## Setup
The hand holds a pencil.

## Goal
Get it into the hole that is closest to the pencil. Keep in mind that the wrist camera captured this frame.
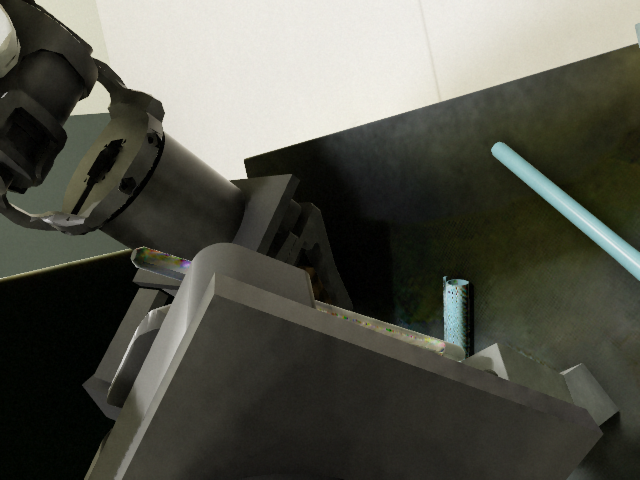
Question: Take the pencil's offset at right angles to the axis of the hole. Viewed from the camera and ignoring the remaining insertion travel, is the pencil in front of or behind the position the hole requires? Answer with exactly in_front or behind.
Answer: behind
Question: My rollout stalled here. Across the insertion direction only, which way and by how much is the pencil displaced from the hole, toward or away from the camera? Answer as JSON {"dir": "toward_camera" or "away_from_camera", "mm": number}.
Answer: {"dir": "away_from_camera", "mm": 2.3}
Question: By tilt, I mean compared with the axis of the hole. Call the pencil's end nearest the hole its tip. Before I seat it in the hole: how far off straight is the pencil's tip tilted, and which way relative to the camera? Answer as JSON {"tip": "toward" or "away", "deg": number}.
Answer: {"tip": "toward", "deg": 4}
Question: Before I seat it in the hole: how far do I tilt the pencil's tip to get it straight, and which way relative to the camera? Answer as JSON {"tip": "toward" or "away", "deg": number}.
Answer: {"tip": "away", "deg": 4}
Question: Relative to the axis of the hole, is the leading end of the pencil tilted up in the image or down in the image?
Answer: up
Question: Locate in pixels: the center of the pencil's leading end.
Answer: (460, 355)
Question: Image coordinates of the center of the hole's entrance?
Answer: (487, 382)
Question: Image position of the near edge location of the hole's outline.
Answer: (498, 387)
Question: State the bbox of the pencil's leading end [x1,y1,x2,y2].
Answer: [454, 347, 466, 362]
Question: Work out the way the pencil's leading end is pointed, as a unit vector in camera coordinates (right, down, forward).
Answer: [0.77, 0.29, 0.57]
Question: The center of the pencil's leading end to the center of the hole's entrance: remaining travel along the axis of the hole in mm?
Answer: 18.9 mm
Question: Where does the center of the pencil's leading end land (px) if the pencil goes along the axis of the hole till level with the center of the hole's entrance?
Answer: (488, 367)
